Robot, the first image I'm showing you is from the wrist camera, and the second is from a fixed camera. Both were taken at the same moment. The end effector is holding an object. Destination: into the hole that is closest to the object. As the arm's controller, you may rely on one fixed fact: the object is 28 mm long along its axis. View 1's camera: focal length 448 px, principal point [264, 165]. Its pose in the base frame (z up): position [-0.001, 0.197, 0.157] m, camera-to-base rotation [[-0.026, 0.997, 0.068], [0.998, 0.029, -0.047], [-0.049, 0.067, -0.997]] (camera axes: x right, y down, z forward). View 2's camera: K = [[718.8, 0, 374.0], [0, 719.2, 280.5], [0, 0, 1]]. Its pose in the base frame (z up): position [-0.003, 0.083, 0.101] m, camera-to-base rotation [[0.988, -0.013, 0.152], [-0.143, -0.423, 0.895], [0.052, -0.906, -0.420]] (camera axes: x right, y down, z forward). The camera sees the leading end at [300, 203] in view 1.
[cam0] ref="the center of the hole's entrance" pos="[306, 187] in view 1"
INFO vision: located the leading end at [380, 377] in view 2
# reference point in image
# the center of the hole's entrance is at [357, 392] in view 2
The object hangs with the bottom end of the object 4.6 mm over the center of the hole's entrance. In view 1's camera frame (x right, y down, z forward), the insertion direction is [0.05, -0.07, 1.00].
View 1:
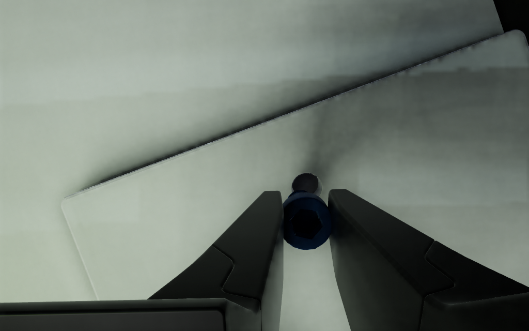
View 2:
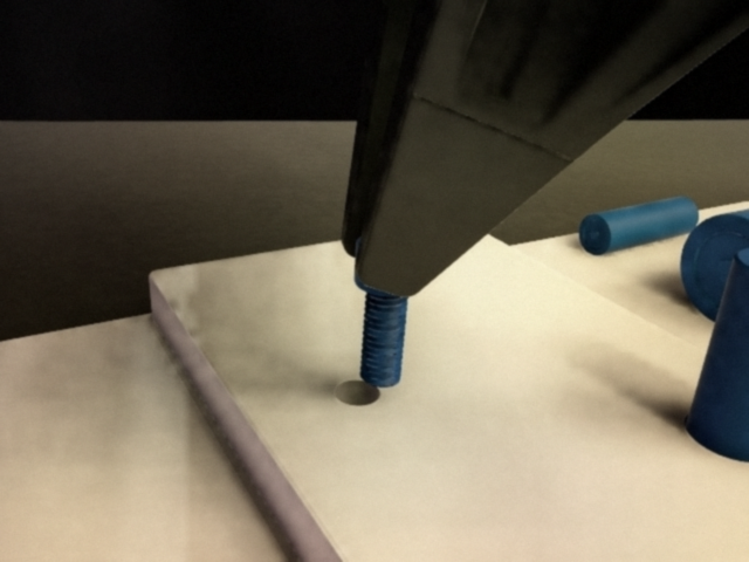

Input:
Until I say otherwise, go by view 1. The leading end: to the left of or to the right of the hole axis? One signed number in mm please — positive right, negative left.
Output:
-2.1

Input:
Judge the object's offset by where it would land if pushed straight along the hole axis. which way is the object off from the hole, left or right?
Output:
left

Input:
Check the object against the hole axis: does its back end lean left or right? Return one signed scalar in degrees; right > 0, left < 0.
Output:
+1

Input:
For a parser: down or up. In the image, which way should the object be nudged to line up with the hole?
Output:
up

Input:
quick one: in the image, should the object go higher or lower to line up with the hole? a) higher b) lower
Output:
a

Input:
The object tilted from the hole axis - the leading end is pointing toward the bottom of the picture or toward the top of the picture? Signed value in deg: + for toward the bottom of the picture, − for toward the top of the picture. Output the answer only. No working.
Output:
-1
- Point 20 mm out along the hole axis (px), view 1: [310, 196]
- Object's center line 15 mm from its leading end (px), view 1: [302, 212]
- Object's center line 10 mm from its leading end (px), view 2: [383, 332]
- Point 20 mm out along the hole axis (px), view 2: [361, 303]
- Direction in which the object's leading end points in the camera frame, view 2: [-0.07, 0.91, 0.40]
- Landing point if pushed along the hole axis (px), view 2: [378, 397]
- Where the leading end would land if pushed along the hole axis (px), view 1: [299, 201]
